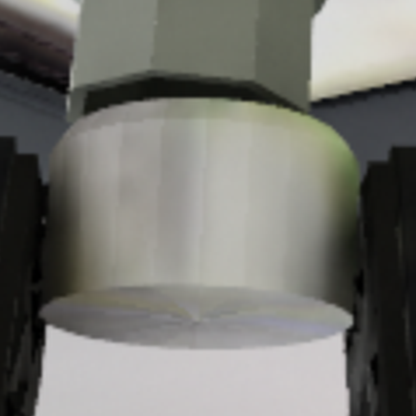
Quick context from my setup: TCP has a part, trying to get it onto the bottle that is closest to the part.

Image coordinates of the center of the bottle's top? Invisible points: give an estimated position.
[187, 116]
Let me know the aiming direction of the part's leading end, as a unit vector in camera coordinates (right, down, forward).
[0.00, -0.90, 0.44]
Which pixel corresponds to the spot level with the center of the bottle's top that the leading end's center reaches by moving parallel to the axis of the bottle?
[208, 123]
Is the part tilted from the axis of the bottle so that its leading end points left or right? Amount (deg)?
1° left
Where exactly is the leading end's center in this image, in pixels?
[207, 144]
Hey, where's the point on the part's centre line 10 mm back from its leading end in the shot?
[201, 249]
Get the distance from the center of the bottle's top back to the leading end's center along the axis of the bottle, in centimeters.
0.2
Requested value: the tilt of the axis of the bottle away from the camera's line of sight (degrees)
70
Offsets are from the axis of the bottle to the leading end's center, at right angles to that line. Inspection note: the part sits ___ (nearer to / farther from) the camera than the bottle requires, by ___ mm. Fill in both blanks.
Farther from, 1 mm
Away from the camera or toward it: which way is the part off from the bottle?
away
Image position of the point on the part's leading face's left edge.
[57, 138]
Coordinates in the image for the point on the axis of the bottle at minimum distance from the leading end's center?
[185, 138]
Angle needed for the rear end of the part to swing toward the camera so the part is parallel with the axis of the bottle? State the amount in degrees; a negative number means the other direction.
1
